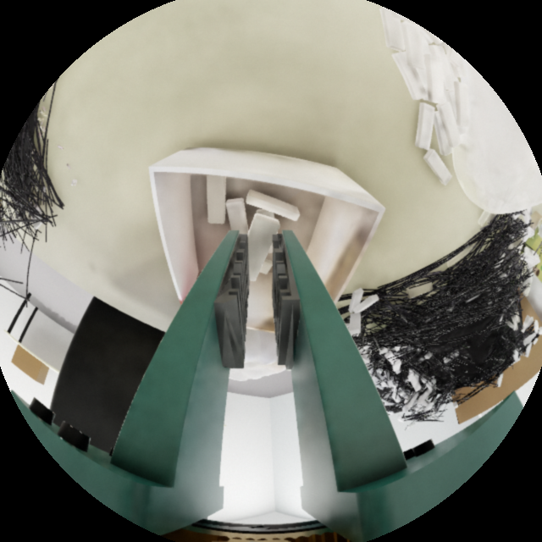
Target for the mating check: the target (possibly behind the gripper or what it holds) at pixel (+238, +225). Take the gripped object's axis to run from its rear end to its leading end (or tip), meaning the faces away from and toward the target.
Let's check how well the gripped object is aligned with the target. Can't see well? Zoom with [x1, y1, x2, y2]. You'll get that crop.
[150, 130, 340, 320]
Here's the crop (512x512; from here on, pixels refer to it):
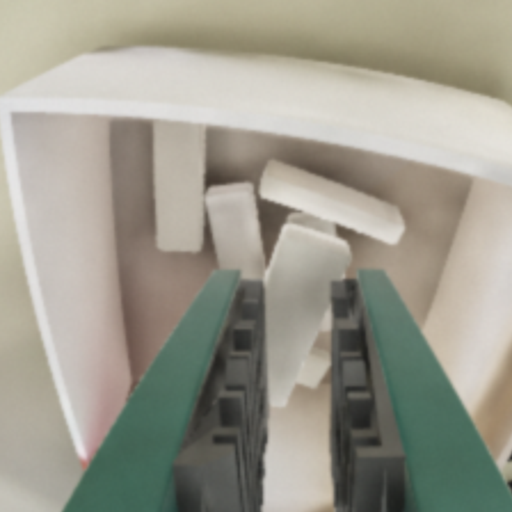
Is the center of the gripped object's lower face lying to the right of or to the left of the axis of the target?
right
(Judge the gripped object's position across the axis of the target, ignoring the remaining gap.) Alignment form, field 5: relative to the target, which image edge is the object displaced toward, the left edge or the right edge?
Right edge
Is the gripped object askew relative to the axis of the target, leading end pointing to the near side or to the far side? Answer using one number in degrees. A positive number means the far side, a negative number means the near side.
+2
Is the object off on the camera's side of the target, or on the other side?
the camera's side
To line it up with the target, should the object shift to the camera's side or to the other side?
the other side
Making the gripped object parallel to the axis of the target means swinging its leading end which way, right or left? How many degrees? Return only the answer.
0°
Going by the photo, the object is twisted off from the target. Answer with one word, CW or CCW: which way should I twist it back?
CCW
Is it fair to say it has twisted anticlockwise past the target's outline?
No
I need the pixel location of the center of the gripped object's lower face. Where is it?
[284, 313]
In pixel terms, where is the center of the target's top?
[238, 255]
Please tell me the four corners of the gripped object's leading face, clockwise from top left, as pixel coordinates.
[285, 219], [350, 240], [284, 390], [229, 376]
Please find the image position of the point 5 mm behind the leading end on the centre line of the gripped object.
[283, 331]
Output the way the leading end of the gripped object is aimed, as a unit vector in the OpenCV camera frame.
[-0.04, -0.65, 0.76]
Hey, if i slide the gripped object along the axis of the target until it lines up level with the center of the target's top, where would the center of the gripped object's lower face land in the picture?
[288, 217]
